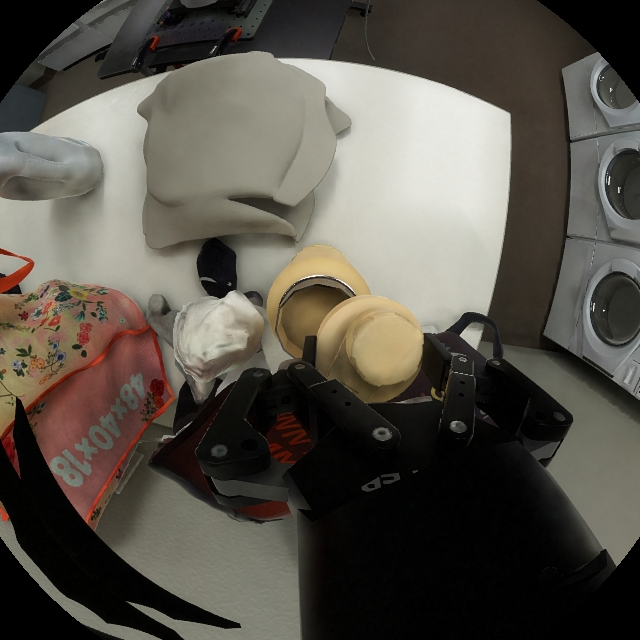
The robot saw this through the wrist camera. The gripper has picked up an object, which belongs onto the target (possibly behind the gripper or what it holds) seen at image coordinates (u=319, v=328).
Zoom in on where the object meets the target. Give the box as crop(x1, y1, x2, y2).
crop(230, 200, 510, 480)
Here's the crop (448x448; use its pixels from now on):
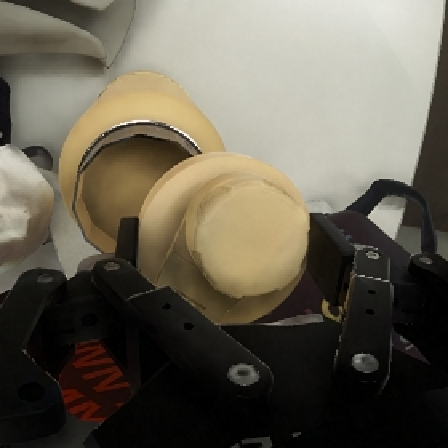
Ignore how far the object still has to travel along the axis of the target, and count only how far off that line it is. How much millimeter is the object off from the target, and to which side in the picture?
29.2 mm to the right
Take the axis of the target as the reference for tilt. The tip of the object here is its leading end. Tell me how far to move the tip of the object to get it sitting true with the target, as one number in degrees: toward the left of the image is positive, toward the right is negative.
-3°
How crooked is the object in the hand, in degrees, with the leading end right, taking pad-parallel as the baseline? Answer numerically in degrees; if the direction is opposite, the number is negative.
-1
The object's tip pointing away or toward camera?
away
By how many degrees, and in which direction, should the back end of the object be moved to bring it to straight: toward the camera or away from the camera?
8°, away from the camera
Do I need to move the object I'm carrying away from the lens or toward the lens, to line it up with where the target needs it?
I need to move it toward the lens.
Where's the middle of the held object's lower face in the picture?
(218, 233)
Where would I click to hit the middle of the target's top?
(143, 204)
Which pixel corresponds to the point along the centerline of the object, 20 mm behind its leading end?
(228, 247)
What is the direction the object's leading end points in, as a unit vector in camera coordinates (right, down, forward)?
[-0.02, -0.18, 0.98]
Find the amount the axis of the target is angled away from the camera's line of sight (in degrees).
21
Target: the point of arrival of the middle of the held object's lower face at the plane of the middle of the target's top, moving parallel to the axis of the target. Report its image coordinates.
(214, 223)
